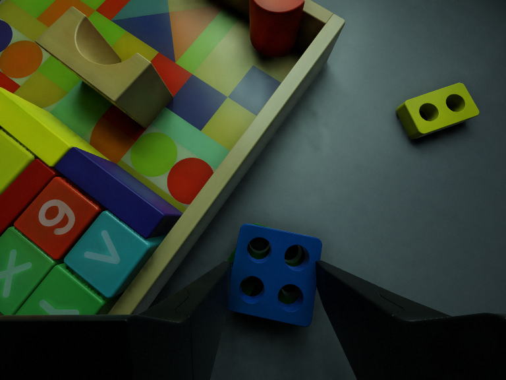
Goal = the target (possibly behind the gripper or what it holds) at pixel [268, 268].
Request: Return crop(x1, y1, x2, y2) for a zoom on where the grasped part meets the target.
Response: crop(200, 190, 360, 350)
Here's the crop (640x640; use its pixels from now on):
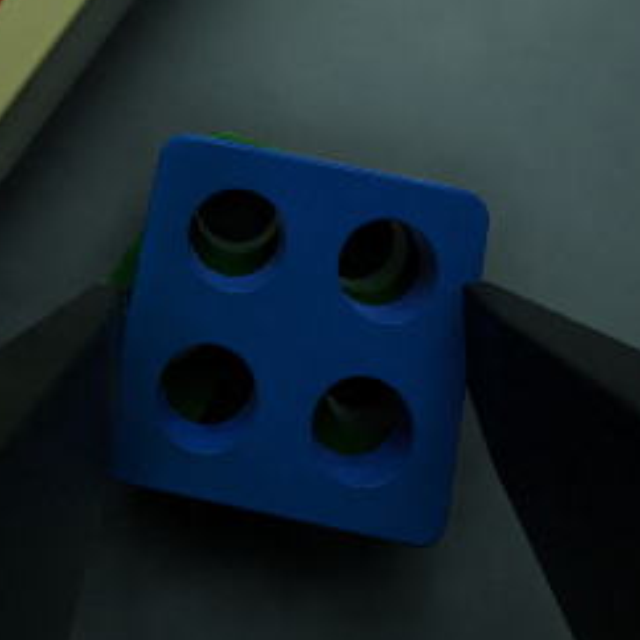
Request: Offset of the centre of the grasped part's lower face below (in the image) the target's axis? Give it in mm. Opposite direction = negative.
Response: -1
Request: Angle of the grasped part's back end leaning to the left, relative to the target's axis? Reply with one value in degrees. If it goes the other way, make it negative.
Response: 0
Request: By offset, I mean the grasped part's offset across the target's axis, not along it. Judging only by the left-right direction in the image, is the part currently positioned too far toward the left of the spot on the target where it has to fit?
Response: No
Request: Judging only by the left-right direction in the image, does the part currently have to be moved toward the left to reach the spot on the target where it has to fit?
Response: Yes
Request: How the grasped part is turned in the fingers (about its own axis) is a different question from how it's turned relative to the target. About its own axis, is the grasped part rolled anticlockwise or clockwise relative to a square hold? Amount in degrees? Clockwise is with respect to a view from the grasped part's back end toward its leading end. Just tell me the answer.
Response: Clockwise, 12°
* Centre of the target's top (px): x=275, y=314
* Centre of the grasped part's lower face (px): x=291, y=316
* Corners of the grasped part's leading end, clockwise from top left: x=168, y=128, x=472, y=189, x=425, y=519, x=102, y=449
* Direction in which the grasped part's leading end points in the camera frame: [0.00, 0.15, 0.99]
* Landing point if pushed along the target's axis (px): x=289, y=309
